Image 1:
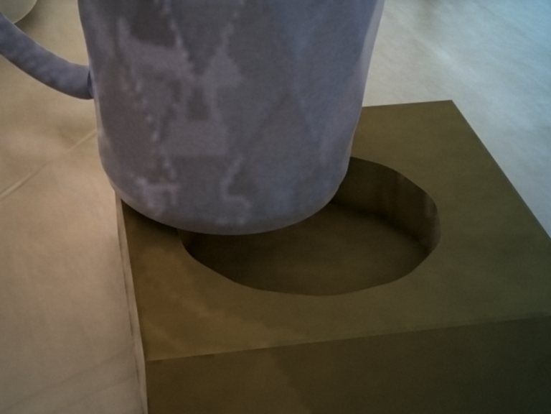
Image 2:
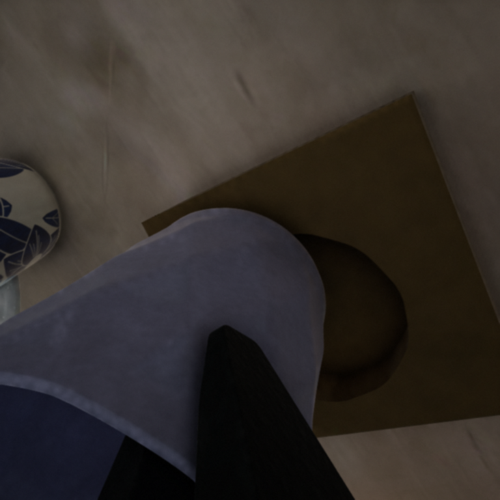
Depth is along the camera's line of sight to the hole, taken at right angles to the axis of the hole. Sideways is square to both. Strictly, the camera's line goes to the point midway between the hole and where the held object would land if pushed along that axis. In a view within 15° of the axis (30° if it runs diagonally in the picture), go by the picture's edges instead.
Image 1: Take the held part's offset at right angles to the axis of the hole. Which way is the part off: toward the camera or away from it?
Away from the camera, 19.3 mm.

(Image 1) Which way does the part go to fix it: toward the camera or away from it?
Toward the camera, 19.3 mm.

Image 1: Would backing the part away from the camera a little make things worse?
Yes

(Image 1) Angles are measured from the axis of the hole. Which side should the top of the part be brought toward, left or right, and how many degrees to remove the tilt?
Left, 3°

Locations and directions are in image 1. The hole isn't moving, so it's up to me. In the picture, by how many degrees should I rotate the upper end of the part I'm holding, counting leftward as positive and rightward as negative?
3°

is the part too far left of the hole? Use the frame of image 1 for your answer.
yes

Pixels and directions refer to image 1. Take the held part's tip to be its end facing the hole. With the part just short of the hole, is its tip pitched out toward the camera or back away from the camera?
Back away from the camera

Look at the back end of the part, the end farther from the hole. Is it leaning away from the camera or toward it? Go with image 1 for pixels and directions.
Toward it

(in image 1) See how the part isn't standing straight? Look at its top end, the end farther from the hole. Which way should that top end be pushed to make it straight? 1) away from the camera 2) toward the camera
1
